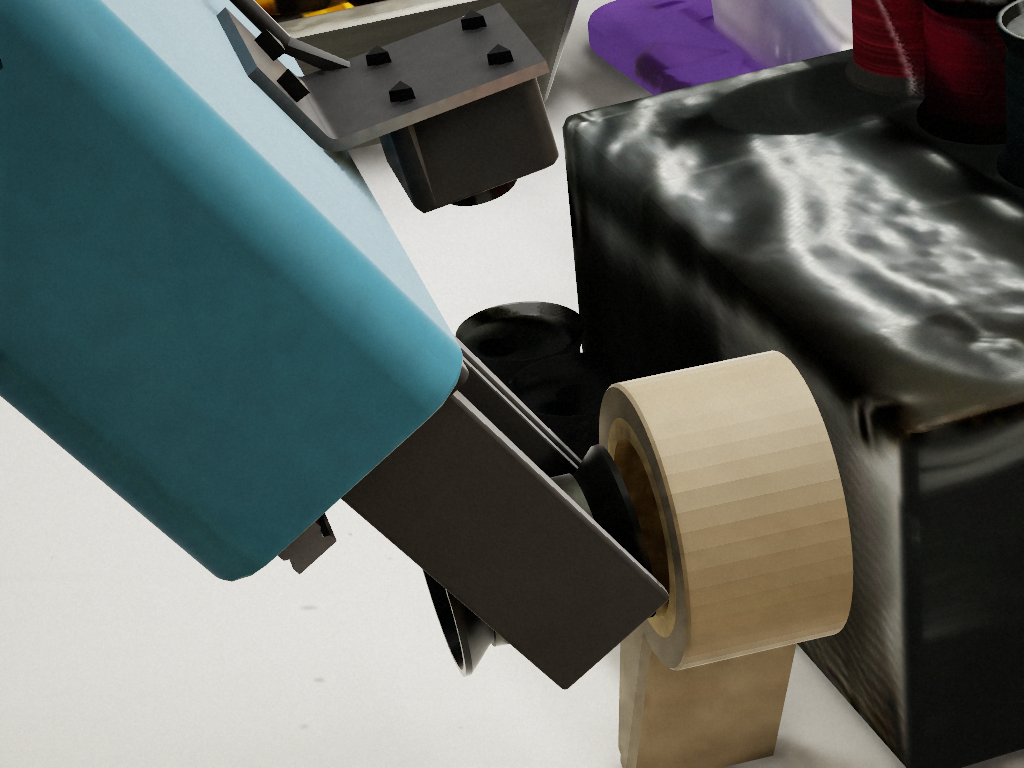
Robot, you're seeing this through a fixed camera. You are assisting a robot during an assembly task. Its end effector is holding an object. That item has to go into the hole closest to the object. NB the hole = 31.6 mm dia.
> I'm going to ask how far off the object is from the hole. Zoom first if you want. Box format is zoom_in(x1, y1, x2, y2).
zoom_in(300, 290, 720, 710)
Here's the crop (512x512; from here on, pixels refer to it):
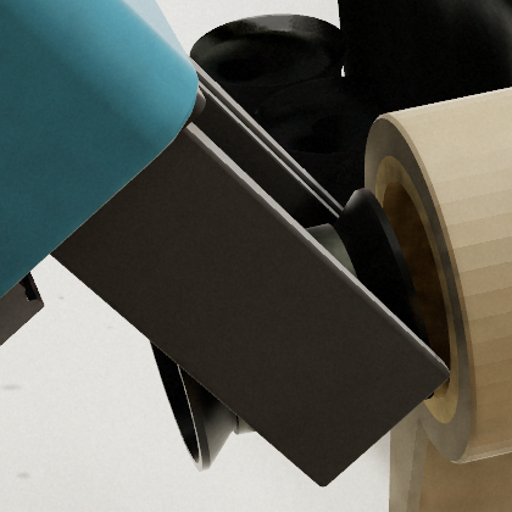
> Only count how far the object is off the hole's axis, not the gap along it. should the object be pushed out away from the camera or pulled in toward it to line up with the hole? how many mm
pushed out away from the camera, 3.6 mm
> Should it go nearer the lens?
No
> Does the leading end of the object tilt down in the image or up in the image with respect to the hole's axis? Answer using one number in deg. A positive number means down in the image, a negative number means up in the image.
-5
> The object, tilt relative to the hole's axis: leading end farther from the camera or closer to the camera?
Closer
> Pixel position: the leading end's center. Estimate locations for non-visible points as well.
[396, 292]
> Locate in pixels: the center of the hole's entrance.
[415, 289]
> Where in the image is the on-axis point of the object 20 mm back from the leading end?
[262, 335]
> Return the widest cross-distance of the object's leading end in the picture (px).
220
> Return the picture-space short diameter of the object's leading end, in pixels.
36
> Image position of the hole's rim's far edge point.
[392, 294]
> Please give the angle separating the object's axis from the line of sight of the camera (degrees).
81
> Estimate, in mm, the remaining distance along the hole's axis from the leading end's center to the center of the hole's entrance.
3.6 mm
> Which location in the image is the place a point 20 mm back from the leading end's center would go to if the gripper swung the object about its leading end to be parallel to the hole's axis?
[259, 322]
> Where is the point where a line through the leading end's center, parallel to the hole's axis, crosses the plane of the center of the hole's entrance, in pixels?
[421, 287]
